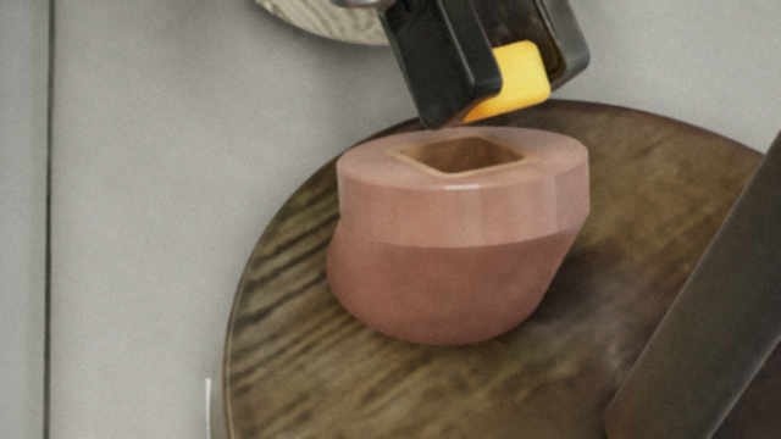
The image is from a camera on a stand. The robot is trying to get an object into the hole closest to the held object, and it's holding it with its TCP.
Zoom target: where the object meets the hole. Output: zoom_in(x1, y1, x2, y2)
zoom_in(200, 0, 590, 390)
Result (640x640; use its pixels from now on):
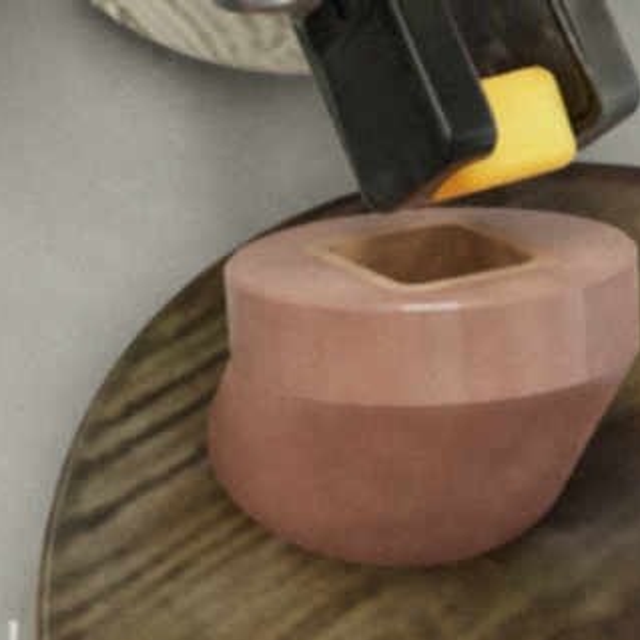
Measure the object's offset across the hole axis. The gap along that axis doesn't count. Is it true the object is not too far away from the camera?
Yes
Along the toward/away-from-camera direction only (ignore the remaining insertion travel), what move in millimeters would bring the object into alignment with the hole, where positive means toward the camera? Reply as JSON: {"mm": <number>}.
{"mm": -2.8}
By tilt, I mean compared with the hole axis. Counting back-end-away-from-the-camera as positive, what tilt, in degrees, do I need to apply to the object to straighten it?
-10.7 degrees
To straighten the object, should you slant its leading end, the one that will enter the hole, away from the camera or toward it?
away
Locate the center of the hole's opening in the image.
[430, 253]
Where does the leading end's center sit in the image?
[492, 187]
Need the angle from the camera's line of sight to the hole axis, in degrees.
76.4
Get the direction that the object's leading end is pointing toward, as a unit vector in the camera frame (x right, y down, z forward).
[0.26, 0.96, 0.07]
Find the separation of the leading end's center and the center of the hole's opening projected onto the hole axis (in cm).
0.80
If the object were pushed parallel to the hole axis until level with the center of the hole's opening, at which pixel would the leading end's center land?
[495, 256]
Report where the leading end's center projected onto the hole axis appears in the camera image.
[427, 185]
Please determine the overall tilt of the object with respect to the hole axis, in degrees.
16.5
